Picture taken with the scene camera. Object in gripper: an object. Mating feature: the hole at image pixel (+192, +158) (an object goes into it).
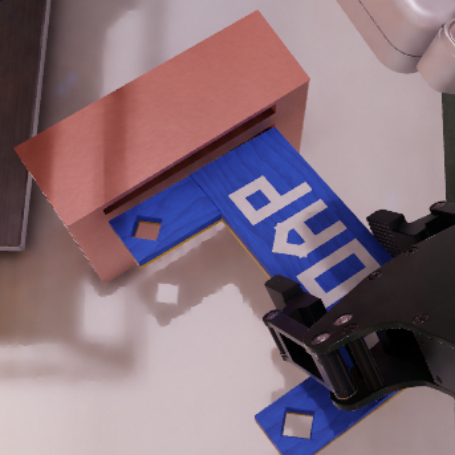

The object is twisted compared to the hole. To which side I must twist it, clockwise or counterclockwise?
Counterclockwise
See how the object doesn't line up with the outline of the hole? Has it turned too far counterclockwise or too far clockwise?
clockwise
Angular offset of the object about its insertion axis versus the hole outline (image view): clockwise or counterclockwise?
clockwise
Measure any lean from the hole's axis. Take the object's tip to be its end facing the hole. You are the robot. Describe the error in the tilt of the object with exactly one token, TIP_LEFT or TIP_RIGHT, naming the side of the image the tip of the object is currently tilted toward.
TIP_LEFT
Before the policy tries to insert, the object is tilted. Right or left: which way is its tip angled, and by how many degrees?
Left, 4 degrees
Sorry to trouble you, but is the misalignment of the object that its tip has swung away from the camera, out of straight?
Yes
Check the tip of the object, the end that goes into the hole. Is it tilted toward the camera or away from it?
Away from it
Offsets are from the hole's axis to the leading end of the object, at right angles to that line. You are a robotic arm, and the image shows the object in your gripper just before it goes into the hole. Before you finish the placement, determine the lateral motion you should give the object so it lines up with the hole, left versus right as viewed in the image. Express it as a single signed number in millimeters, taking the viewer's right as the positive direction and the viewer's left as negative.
+3 mm
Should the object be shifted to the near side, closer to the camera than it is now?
Yes
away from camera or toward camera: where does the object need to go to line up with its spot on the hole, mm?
toward camera, 9 mm
